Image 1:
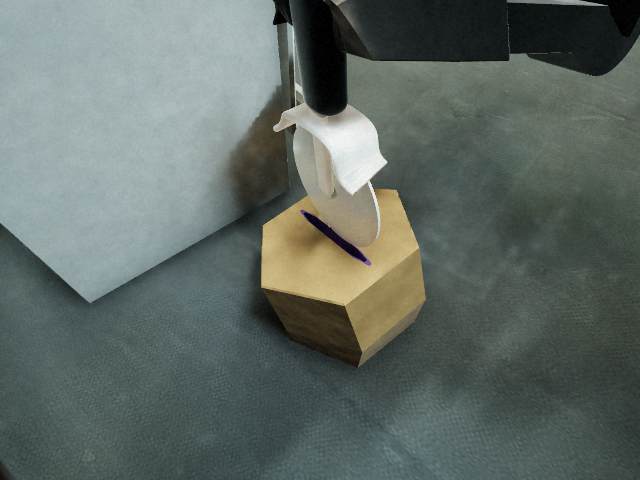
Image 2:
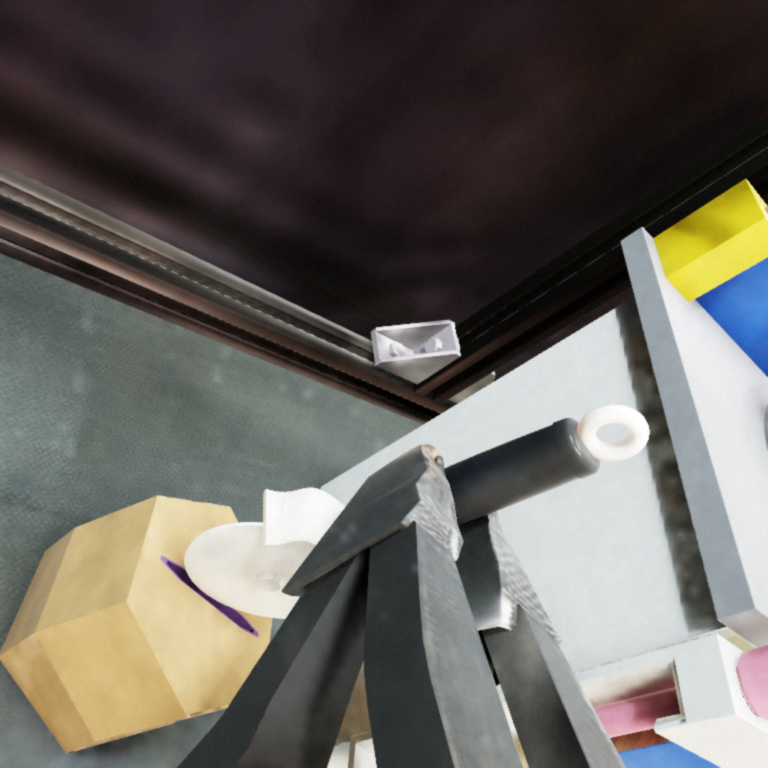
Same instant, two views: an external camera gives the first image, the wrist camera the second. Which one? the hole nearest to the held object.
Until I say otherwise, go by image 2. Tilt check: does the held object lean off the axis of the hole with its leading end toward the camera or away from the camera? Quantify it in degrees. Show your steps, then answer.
If it were straight, the held object would be seen about 54° from end-on
It's seen about 44° from end-on
Its rear end leans 54 - 44 = 10° toward the camera, so its leading end points away from the camera
Answer: away, 10°
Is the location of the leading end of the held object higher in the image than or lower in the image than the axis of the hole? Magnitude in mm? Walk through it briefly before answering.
Leading end at (212, 596), hole at (212, 598)
Gap along the axis ≈ 1.7 mm
Pushed straight in, it lands at (207, 598)
Its miss has a component of 1.9 px up in the image
Scale that way ≈ 3.93 px/mm
Offset = 1.9 / 3.93 = 0.5 mm
Answer: higher, 0.5 mm
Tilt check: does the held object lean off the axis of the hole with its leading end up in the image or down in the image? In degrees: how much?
down, 2°
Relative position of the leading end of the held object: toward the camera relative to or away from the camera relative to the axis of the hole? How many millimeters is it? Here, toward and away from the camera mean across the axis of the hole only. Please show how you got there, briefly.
Image 2: leading end at (212, 596), hole at (212, 598)
Image 1: leading end at (336, 232), hole at (332, 234)
Let g be the gap along the axis, d the offset away from image 2's camera, and s the offset downward in image 2
s ≈ -0.5 mm
In image 2 it looks 0.1 mm out along the axis: 0.81 g + 0.58 d = 0.1
In image 1 it looks 1.8 mm across the axis (right is positive): -0.9 d + 0.44 s = 1.8
Solving: g = 1.7 mm, d = -2.2 mm
Answer: toward, 2.2 mm
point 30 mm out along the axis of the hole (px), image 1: (308, 165)
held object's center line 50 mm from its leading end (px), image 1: (325, 101)
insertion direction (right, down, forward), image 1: [0.26, 0.68, 0.68]
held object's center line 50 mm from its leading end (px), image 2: (361, 538)
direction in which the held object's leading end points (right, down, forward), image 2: [-0.79, 0.40, 0.47]
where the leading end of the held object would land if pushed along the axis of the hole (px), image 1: (338, 235)
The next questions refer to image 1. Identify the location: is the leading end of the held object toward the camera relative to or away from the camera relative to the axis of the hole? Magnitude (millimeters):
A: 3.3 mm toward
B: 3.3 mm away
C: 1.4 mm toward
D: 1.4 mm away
C
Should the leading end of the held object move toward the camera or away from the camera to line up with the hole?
away
